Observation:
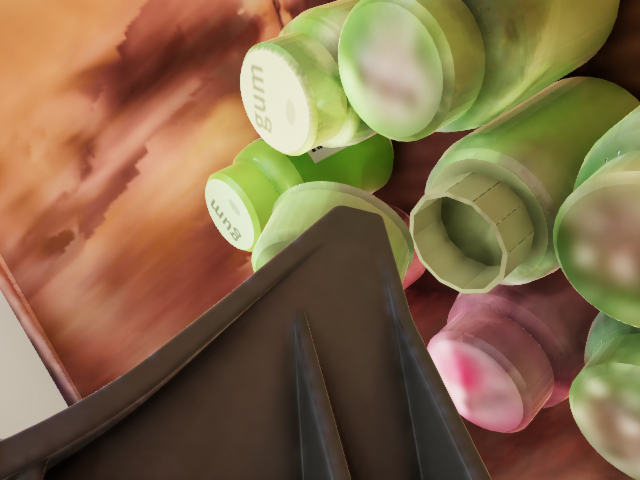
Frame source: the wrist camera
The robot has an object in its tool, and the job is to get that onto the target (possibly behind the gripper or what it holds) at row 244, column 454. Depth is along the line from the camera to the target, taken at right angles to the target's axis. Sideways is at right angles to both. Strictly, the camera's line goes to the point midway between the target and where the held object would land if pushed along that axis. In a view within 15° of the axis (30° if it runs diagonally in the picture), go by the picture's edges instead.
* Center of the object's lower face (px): (340, 238)
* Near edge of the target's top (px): (493, 221)
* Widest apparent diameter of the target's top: 116 px
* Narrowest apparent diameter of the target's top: 81 px
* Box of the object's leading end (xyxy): [271, 181, 414, 287]
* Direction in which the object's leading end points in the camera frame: [0.32, -0.71, 0.63]
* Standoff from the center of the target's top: 26 mm
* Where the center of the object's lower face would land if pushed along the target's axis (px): (402, 198)
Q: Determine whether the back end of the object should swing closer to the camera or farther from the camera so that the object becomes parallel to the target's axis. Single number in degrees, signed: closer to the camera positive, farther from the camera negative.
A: -8.2
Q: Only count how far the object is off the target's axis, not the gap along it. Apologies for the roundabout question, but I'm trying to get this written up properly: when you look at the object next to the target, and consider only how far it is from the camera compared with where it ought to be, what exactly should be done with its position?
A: Move it closer to the camera
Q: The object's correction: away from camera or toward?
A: Toward the camera.
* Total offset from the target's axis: 20 mm
